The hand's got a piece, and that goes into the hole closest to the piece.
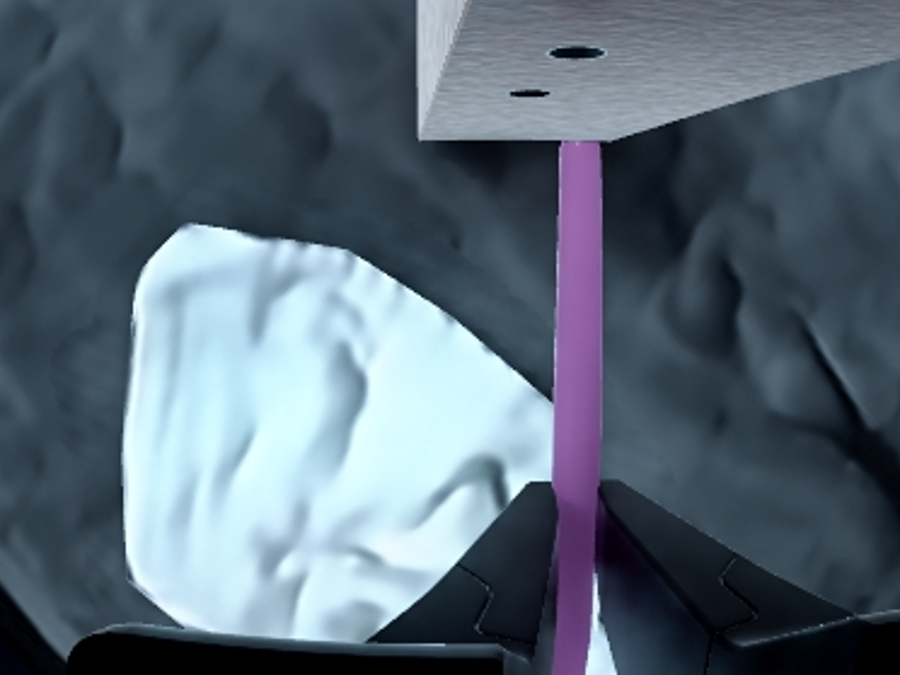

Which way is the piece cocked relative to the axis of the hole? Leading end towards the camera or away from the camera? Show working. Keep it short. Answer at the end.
If it were straight, the piece would be seen about 84° from end-on
It's seen about 90° from end-on
Its rear end leans 90 - 84 = 6° away from the camera, so its leading end points towards the camera
Answer: towards
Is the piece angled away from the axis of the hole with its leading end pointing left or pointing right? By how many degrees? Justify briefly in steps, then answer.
Leading end at (580, 141)
50 mm back along its center line: (575, 483)
If it were straight, that would be at (579, 499)
The difference has a component of 4.0 px left
At about 6.75 px/mm, that's 4.0 / 6.75 = 0.6 mm
Its rear end leans asin(0.6 / 50) = 1° that way, so its leading end points right
Answer: right, 1°
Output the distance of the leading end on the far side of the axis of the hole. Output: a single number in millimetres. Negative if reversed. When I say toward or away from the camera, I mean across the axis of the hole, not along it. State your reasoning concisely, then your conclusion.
Leading end at (580, 141), hole at (576, 53)
Gap along the axis ≈ 11.3 mm
Pushed straight in, it lands at (578, 58)
Its miss has a component of 5.6 px away from the camera
Scale that way ≈ 1.7 px/mm
Offset = 5.6 / 1.7 = 3.3 mm
Answer: 3.3
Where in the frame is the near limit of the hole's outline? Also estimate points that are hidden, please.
(576, 46)
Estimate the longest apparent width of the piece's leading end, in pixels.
41 px
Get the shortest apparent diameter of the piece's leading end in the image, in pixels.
0 px
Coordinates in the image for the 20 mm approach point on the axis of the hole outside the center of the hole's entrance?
(579, 205)
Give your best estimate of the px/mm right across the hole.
7.8
